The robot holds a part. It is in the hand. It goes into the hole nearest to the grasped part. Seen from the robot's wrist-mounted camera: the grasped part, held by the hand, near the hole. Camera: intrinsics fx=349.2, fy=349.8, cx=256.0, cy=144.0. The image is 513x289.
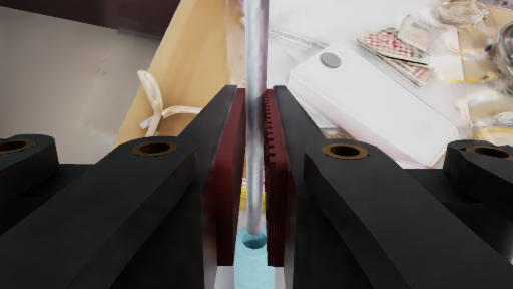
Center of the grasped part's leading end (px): [254, 229]
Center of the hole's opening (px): [254, 239]
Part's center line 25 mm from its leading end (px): [254, 194]
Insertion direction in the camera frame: [0.00, 0.85, 0.53]
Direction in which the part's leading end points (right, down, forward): [-0.01, 0.76, 0.64]
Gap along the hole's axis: 0.0014 m
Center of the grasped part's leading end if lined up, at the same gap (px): [254, 237]
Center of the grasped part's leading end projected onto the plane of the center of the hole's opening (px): [254, 231]
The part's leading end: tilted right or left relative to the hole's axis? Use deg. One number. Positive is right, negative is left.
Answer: 0
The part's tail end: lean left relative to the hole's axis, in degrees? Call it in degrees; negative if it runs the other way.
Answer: 0
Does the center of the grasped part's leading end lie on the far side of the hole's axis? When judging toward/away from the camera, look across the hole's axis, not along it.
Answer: Yes
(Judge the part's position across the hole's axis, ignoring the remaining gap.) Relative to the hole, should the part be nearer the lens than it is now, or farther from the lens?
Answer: Nearer
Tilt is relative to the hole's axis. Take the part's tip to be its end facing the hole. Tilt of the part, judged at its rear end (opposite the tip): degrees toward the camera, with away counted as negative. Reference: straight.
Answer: 8°
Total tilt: 8°
